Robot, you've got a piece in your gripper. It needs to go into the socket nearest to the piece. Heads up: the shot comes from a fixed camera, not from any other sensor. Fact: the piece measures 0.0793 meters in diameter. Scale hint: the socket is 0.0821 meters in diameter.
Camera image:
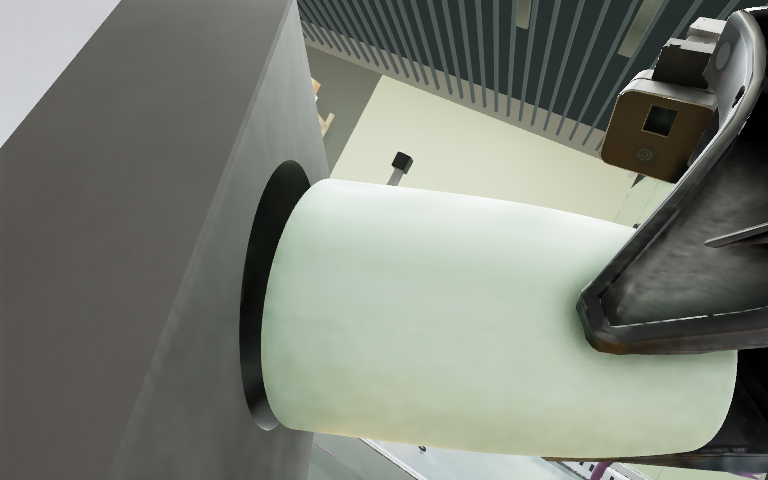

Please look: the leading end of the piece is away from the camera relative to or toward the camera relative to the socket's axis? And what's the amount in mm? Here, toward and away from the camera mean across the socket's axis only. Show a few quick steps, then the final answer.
Leading end at [322, 298], socket at [290, 289]
Gap along the axis ≈ 9.5 mm
Pushed straight in, it lands at [294, 297]
Its miss has a component of 4.3 px away from the camera
Scale that way ≈ 0.82 px/mm
Offset = 4.3 / 0.82 = 5.2 mm
So: Away, 5.2 mm

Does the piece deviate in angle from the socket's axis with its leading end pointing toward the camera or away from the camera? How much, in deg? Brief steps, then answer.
If it were straight, the piece would be seen about 79° from end-on
It's seen about 69° from end-on
Its tail end leans 79 - 69 = 10° toward the camera, so its leading end points away from the camera
So: Away, 10 degrees

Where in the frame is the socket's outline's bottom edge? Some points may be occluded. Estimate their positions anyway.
[279, 424]

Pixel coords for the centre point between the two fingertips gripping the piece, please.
[548, 361]

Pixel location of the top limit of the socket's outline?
[301, 165]

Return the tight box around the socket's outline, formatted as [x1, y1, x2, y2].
[239, 160, 318, 428]

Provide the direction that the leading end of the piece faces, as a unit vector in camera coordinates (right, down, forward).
[-0.97, -0.08, 0.23]

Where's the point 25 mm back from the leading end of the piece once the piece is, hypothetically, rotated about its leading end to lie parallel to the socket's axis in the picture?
[398, 302]
